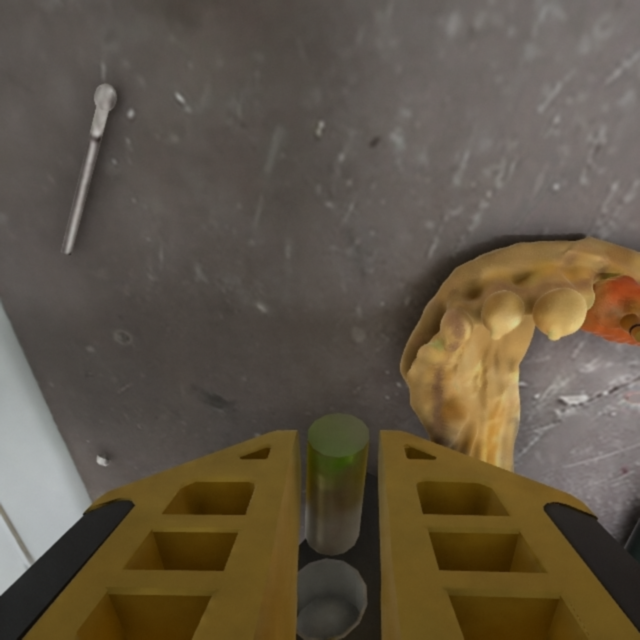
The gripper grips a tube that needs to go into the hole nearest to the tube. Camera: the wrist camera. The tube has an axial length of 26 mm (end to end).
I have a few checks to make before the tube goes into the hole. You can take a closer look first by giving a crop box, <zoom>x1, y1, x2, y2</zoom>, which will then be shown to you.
<zoom>200, 330, 510, 640</zoom>
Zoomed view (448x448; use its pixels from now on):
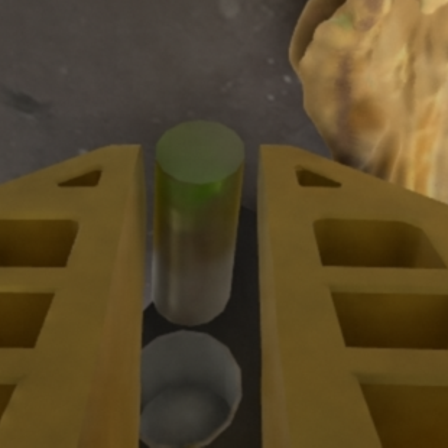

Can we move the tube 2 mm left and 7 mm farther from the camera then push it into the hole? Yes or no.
No. That move goes the wrong way. Swing the tube's rear end 5 degrees left, pivoting on its leading end. Shift the tube 2 mm left and 7 mm closer to the camera. Then guide it straight in.

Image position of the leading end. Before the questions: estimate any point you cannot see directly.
[190, 289]

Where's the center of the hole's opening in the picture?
[181, 386]

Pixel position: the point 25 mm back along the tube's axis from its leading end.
[198, 159]

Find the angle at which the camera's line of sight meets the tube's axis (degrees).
38 degrees

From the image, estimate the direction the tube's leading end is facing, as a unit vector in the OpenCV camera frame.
[-0.03, 0.87, 0.49]

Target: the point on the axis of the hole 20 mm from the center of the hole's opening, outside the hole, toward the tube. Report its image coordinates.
[173, 292]

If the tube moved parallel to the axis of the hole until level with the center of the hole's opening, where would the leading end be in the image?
[194, 339]

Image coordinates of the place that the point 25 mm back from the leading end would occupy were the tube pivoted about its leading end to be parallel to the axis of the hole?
[181, 157]
